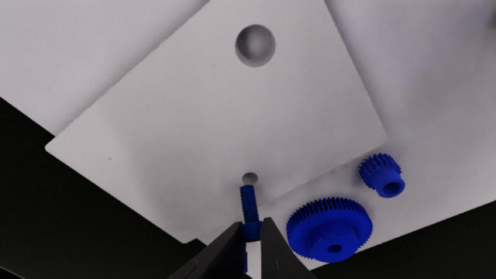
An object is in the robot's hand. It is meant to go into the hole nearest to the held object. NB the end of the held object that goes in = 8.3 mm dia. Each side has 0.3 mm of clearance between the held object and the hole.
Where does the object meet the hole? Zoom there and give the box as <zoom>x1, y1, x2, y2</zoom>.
<zoom>200, 140, 310, 250</zoom>
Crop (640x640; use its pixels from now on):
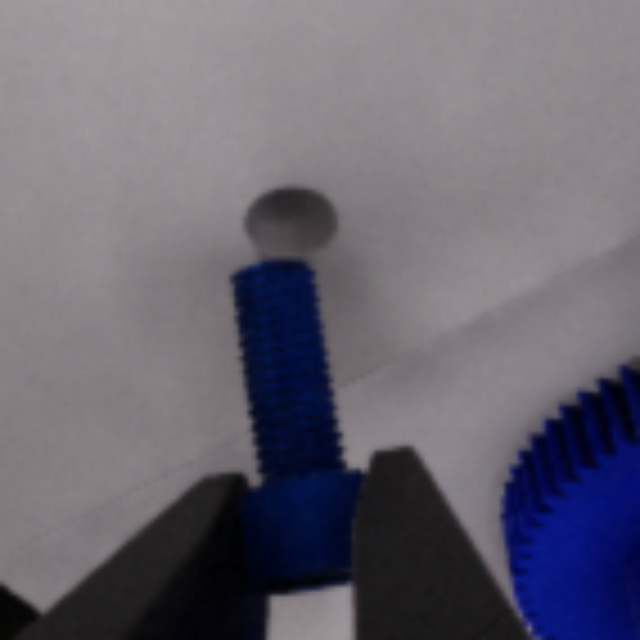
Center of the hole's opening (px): (291, 224)
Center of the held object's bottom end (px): (272, 273)
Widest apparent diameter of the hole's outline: 91 px
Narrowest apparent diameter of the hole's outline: 68 px
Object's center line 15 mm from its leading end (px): (297, 429)
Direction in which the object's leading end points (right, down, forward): [-0.15, -0.86, 0.49]
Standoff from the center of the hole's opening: 7 mm
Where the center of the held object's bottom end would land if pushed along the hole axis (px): (271, 226)
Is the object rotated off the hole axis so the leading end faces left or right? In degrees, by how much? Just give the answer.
7 deg left
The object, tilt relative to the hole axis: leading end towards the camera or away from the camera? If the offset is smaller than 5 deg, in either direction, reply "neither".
Towards
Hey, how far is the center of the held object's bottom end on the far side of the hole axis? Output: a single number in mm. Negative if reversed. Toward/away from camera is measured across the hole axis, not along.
0
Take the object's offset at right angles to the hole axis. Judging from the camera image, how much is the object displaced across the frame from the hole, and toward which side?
2 mm toward the left
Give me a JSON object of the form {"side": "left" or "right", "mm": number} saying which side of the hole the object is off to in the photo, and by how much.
{"side": "left", "mm": 2}
